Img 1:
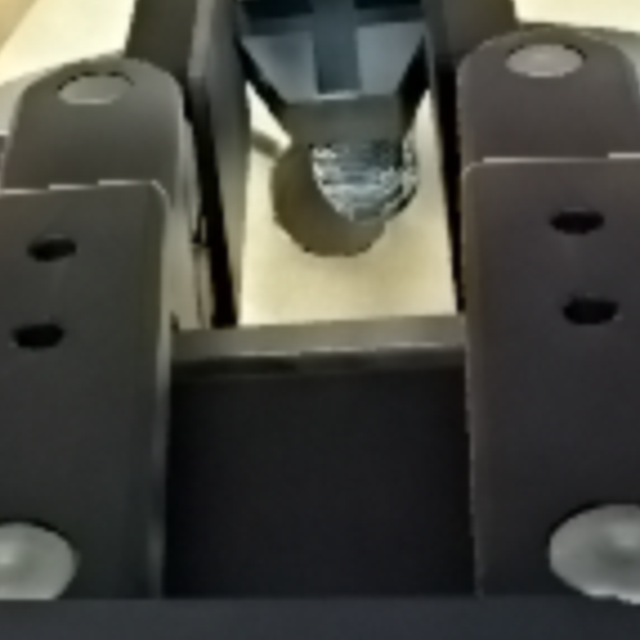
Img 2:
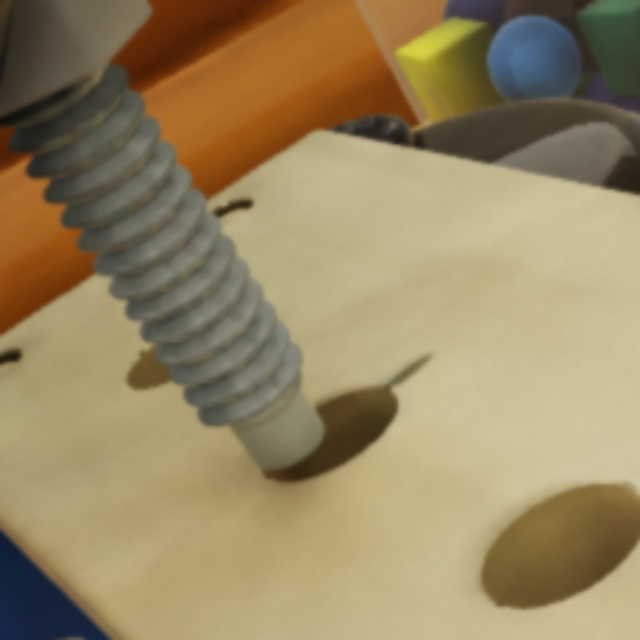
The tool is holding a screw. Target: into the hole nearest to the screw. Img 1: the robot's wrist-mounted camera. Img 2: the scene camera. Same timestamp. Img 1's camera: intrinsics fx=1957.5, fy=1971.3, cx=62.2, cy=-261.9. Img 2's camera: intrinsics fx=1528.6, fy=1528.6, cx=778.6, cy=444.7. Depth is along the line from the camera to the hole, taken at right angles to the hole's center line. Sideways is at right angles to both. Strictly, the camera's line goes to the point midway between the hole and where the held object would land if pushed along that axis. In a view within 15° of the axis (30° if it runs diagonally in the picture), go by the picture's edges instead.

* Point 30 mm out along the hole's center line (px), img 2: [156, 170]
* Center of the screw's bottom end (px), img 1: [373, 193]
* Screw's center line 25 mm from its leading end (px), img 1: [355, 113]
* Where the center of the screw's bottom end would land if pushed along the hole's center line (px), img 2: [302, 462]
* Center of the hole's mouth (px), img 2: [330, 431]
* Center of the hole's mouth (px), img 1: [333, 189]
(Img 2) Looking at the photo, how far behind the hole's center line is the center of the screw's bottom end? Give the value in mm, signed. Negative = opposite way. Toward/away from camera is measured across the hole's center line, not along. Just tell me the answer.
-3
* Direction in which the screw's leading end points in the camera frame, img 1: [0.20, 0.51, 0.84]
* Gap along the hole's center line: 2 mm
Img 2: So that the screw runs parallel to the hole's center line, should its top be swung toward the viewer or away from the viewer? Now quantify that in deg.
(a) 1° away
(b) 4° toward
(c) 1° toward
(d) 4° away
d
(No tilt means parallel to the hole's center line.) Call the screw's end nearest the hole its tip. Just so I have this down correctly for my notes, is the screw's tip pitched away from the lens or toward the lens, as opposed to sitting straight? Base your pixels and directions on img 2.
Away
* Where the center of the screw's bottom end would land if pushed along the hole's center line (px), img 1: [375, 197]
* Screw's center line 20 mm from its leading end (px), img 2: [180, 279]
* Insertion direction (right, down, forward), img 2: [0.34, 0.76, 0.56]
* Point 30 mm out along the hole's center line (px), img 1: [294, 112]
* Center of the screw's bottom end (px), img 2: [291, 447]
